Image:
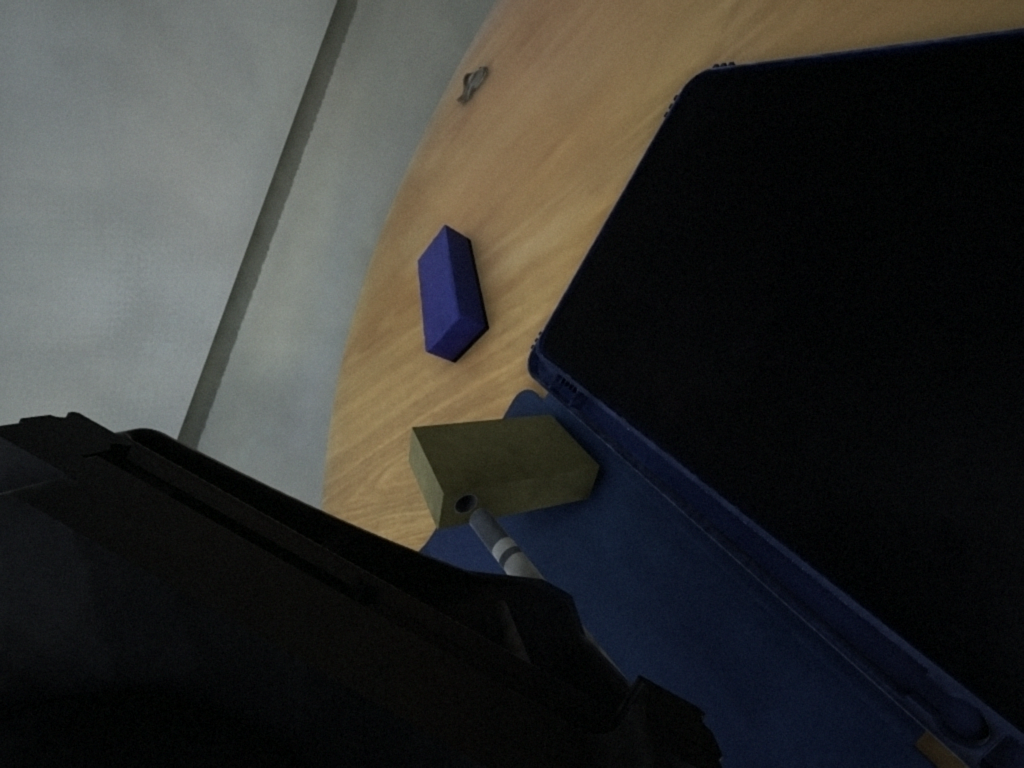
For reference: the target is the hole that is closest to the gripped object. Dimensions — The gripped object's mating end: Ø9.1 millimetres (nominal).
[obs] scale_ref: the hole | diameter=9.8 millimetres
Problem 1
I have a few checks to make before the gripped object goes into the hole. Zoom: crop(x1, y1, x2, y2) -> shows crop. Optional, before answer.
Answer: crop(400, 440, 550, 590)
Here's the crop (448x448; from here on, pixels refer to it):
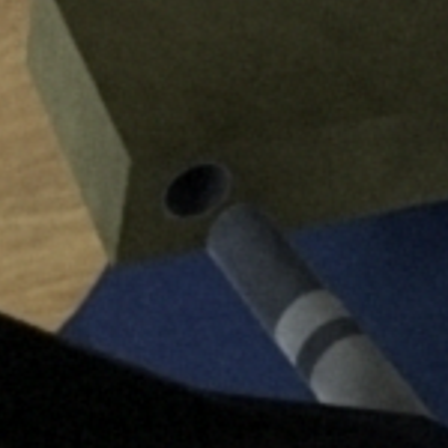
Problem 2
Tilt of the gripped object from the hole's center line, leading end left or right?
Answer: left
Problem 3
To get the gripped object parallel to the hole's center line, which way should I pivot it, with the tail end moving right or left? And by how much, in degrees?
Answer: left, 7.5°
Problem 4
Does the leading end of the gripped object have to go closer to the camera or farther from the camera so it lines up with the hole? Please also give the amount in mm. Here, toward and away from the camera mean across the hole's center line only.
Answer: farther, 6.5 mm
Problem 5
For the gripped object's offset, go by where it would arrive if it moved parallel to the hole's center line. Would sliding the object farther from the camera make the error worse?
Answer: No
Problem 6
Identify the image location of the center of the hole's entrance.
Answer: [196, 190]
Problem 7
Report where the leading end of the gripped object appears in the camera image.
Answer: [235, 228]
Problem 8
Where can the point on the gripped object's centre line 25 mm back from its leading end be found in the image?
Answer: [336, 358]
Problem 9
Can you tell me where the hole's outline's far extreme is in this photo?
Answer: [207, 210]
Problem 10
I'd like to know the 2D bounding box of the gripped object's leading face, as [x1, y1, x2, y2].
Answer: [204, 199, 264, 257]
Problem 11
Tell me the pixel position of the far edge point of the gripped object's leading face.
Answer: [245, 248]
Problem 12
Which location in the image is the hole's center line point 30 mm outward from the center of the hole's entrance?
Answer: [280, 351]
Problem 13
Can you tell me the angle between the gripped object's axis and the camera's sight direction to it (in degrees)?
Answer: 50.7°
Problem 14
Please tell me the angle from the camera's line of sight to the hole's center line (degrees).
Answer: 48.8°
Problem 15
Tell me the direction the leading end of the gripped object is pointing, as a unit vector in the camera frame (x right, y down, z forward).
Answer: [-0.54, -0.40, 0.74]
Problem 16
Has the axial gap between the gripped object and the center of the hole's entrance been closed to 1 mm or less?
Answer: no
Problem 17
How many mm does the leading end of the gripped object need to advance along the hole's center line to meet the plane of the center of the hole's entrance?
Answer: 14.7 mm
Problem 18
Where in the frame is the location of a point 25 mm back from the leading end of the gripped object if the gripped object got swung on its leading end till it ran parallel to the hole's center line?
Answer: [314, 376]
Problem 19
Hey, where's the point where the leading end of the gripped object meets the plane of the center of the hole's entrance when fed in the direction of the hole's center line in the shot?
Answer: [196, 155]
